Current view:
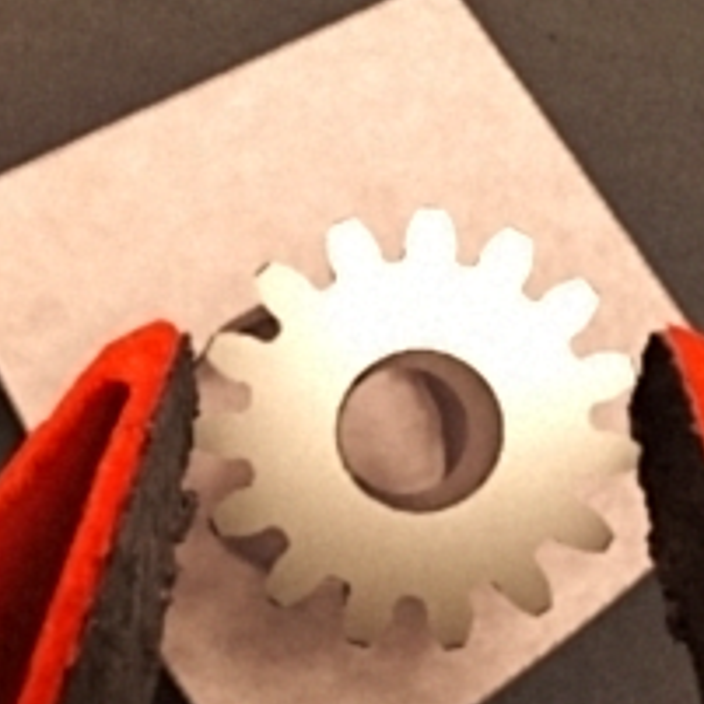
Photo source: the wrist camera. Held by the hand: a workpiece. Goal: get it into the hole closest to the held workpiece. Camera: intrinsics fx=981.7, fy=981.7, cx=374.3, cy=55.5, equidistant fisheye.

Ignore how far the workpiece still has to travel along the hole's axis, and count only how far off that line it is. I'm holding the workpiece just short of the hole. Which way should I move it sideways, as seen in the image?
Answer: Left.
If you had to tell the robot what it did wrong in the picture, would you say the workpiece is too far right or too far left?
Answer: I'd say it's too far right.
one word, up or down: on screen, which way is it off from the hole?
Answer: down
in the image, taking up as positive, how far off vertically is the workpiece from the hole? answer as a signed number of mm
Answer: -3.0 mm
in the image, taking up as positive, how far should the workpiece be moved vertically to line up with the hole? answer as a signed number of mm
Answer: +3.0 mm
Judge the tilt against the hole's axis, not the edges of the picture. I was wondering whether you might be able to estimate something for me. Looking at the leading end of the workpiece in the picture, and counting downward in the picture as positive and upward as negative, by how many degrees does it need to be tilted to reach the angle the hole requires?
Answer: +7°
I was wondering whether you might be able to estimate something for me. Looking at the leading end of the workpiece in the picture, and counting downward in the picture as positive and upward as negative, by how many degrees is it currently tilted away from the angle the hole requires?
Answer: -7°
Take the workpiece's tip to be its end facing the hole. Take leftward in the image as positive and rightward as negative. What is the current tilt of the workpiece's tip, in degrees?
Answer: -11°
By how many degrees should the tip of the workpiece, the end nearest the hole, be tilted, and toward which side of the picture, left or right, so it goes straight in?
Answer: 11° to the left
